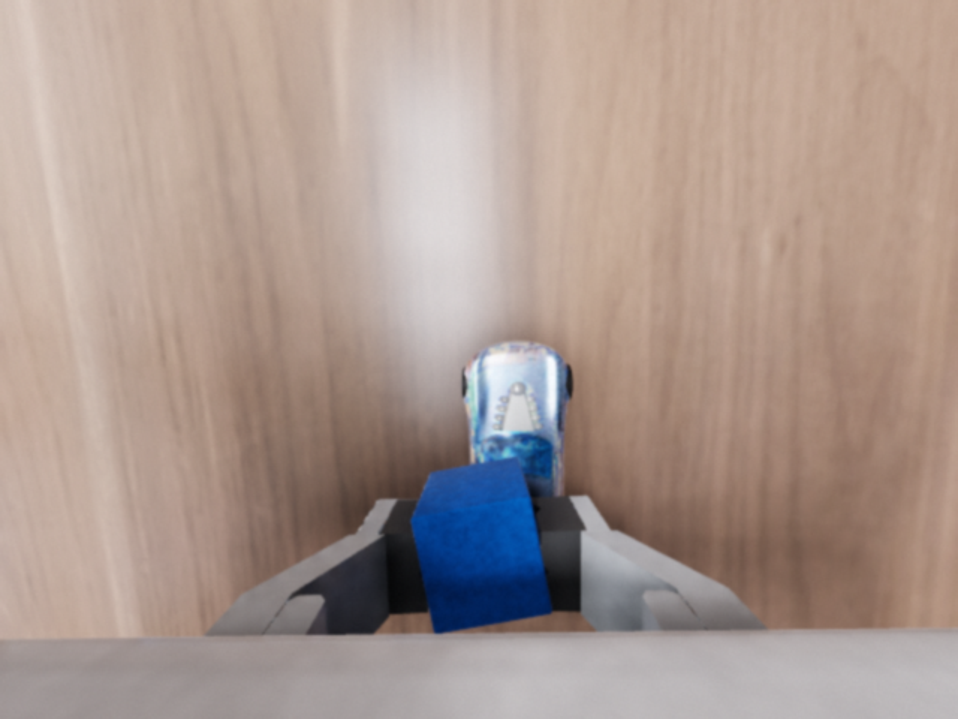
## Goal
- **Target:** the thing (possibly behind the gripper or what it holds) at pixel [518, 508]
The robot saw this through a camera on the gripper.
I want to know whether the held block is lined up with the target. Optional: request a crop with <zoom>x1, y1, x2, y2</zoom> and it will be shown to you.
<zoom>310, 370, 570, 630</zoom>
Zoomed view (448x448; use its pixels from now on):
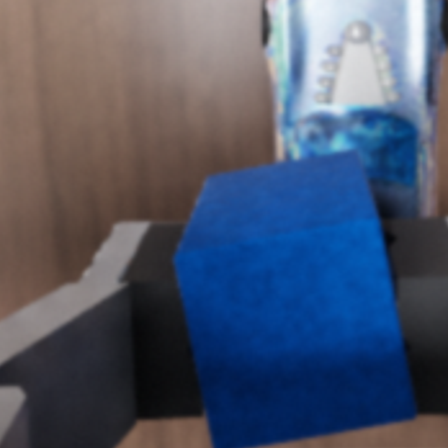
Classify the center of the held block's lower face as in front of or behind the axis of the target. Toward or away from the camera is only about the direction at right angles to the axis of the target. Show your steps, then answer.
Leading end at (296, 235), target at (359, 238)
Gap along the axis ≈ 2.2 mm
Pushed straight on, it lands at (297, 227)
Its miss has a component of 9.0 px toward the viewer
Scale that way ≈ 5.67 px/mm
Offset = 9.0 / 5.67 = 1.6 mm
Answer: In front
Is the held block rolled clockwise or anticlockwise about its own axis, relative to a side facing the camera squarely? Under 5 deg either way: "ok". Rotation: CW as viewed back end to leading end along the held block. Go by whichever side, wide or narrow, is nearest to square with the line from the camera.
Anticlockwise
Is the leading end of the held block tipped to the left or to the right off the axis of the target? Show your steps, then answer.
Leading end at (296, 235)
20 mm back along its center line: (295, 313)
If it were straight, that would be at (286, 323)
The difference has a component of 9.1 px to the right
At about 7.86 px/mm, that's 9.1 / 7.86 = 1.2 mm
Its back end leans asin(1.2 / 20) = 3° that way, so its leading end points to the left
Answer: Left
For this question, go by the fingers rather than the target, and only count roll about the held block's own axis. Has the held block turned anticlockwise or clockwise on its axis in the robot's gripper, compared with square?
Anticlockwise
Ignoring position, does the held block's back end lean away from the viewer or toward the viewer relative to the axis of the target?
Toward
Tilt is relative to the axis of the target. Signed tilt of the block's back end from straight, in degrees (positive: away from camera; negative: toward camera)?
-4°
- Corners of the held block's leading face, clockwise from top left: (206, 175), (357, 146), (385, 294), (236, 322)
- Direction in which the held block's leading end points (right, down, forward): [0.01, -0.04, 1.00]
